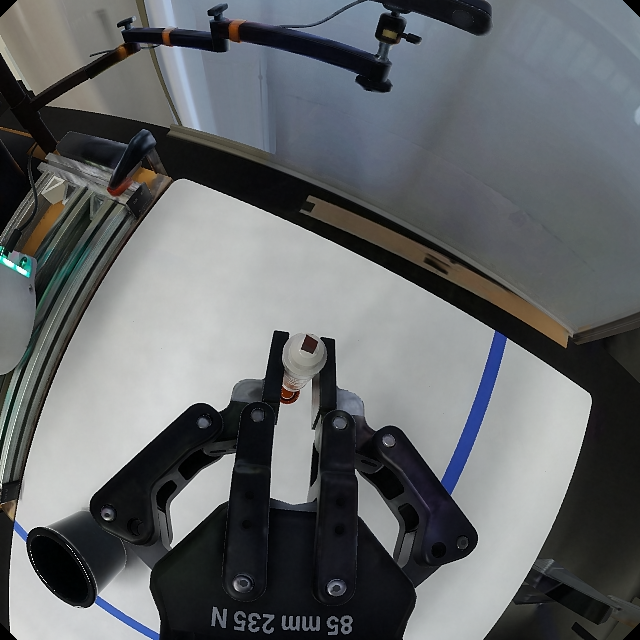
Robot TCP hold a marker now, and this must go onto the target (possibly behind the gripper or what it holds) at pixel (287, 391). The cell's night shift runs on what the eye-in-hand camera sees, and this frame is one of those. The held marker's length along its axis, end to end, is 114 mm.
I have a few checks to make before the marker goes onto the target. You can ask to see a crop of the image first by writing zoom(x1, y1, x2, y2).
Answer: zoom(250, 340, 350, 440)
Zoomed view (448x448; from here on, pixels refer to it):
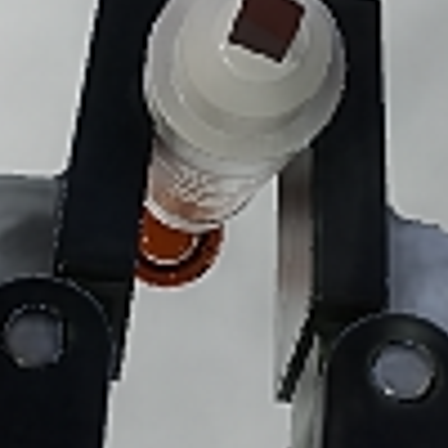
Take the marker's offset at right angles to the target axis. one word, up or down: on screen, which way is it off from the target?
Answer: up
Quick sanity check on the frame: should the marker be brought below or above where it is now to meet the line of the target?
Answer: Below
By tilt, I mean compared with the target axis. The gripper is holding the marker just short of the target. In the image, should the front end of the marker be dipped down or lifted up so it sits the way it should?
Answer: up
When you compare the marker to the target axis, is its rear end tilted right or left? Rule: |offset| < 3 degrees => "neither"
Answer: neither
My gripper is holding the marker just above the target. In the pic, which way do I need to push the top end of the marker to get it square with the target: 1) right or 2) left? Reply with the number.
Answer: 2
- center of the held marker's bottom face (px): (193, 172)
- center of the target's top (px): (166, 230)
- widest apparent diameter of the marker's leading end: 119 px
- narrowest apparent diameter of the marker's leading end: 117 px
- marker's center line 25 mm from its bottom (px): (203, 153)
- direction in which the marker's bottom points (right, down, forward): [-0.13, 0.29, 0.95]
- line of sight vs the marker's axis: 6 degrees
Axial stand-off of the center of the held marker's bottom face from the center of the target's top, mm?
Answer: Can't tell exactly from nearly end-on: roughly 0 to 10 mm. A side view would settle it.
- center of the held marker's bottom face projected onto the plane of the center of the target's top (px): (193, 174)
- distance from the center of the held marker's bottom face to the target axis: 10 mm
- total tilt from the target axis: 3 degrees
